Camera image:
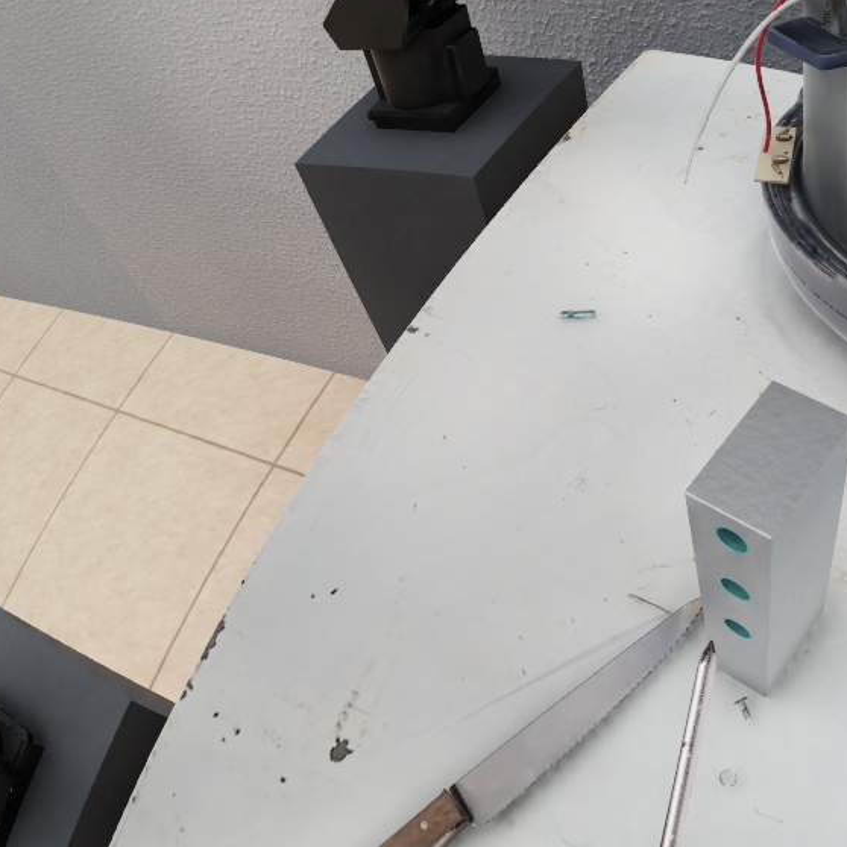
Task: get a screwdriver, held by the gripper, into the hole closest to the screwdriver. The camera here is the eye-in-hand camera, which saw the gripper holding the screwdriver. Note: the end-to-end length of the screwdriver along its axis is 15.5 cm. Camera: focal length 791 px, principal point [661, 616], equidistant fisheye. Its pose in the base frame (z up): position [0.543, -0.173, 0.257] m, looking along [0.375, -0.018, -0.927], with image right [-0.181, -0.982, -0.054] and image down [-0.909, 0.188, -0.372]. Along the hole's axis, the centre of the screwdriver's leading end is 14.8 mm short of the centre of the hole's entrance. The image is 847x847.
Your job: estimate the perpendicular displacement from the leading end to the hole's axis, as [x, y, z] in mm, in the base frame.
[2.0, 2.0, 0.4]
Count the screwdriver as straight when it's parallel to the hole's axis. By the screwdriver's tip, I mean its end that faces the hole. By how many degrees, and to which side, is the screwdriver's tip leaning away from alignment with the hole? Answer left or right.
23 degrees, left
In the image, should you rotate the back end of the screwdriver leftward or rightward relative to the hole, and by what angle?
Leftward, 23°
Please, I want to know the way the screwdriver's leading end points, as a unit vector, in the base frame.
[0.92, -0.39, 0.09]
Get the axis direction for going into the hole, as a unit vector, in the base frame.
[0.70, -0.71, 0.00]
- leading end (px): [712, 641]
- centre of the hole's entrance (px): [735, 589]
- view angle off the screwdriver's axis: 75°
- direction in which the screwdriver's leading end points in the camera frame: [0.21, -0.94, 0.27]
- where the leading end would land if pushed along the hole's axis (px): [744, 595]
